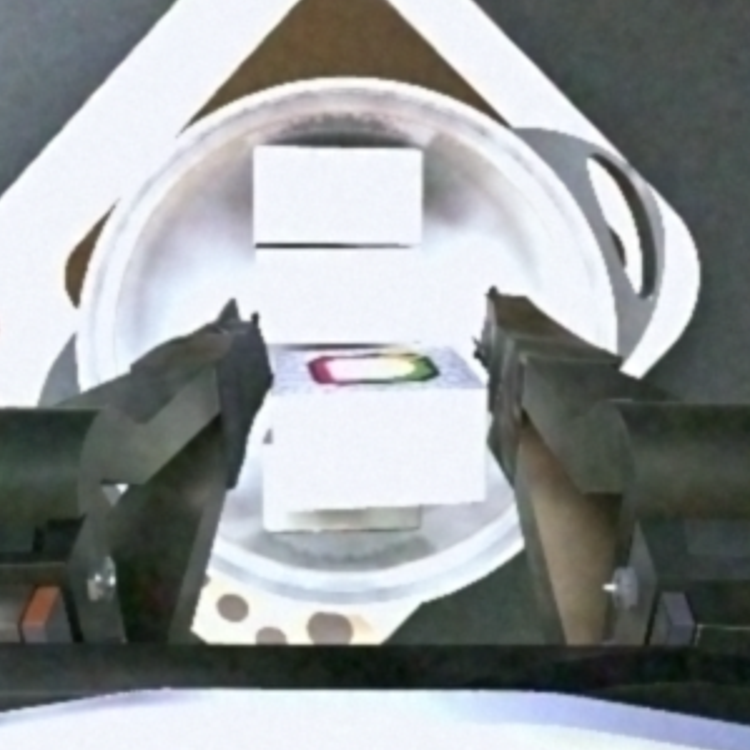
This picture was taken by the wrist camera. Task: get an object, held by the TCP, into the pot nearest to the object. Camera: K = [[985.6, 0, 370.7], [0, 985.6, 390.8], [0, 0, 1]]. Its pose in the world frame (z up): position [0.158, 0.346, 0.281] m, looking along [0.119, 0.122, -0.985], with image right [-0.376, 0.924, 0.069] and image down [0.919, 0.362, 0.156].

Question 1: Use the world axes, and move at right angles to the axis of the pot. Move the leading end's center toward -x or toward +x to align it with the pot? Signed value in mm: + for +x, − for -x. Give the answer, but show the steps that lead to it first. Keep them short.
Move to the right ≈ -2.8 mm, along [-0.38, 0.93, 0.00]
Move toward the bottom of the picture ≈ -8.1 mm, along [0.93, 0.38, 0.00]
x: -2.8 × -0.38 + -8.1 × 0.93 = -6.5 mm
Answer: -6.5
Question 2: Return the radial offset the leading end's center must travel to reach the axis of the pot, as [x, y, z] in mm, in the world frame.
[-6.5, -5.6, 0.0]
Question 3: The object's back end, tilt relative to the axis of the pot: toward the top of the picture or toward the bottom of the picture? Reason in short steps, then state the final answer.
Leading end at [366, 397]
50 mm back along its center line: [393, 476]
If it were straight, that would be at [386, 449]
The difference has a component of 27.6 px toward the bottom of the picture
At about 6.16 px/mm, that's 27.6 / 6.16 = 4.5 mm
Its back end leans asin(4.5 / 50) = 5° that way, so its leading end points toward the top of the picture
Answer: Down
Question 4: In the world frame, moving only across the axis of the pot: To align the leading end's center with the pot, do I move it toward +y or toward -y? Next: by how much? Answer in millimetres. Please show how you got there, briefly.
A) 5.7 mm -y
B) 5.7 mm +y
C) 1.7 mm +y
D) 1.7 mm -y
Move to the right ≈ -2.8 mm, along [-0.38, 0.93, 0.00]
Move toward the bottom of the picture ≈ -8.1 mm, along [0.93, 0.38, 0.00]
y: -2.8 × 0.93 + -8.1 × 0.38 = -5.7 mm
Answer: A
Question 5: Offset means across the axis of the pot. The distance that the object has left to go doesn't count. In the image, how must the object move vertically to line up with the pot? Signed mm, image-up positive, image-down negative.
+8.1 mm
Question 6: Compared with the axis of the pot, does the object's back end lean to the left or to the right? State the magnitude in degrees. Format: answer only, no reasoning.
1° right
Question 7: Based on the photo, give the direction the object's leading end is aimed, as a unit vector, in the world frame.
[-0.07, -0.05, -1.00]
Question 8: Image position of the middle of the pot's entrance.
[351, 356]
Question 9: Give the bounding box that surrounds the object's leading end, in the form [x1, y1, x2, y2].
[276, 345, 453, 449]
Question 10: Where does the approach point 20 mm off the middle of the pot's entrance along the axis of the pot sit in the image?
[357, 368]
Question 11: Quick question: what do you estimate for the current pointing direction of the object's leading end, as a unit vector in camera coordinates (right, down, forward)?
[-0.09, -0.24, 0.97]
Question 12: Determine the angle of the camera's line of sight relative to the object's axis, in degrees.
15
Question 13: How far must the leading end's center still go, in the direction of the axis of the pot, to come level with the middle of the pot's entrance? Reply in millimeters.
Can't tell exactly from nearly end-on: about 0 to 11 mm. A side view would help.
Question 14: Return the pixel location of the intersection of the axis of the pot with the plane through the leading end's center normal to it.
[353, 359]
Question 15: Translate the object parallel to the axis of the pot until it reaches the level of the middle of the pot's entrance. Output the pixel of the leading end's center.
[365, 394]
